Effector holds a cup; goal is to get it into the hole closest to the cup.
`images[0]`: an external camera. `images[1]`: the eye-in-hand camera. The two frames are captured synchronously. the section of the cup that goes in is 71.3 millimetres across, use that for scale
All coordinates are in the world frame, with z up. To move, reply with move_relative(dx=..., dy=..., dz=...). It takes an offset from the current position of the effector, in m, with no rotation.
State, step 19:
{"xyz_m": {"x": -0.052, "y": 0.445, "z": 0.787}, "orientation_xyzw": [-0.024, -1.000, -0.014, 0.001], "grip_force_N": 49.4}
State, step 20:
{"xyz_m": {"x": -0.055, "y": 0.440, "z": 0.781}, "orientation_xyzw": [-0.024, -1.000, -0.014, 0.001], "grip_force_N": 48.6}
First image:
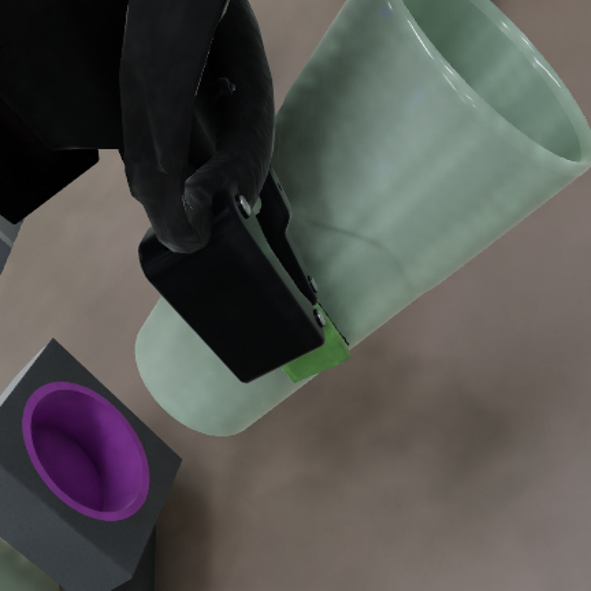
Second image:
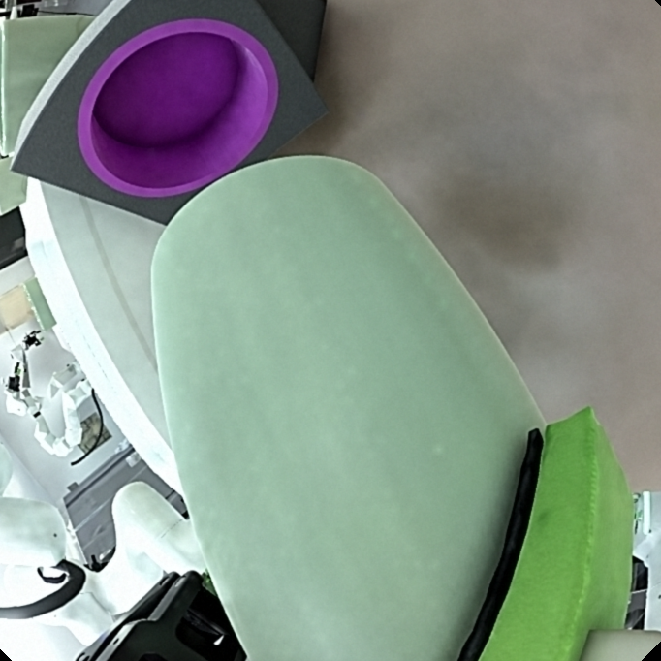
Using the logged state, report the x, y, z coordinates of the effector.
{"x": -0.055, "y": 0.440, "z": 0.781}

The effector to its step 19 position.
move_relative(dx=0.003, dy=0.005, dz=0.006)
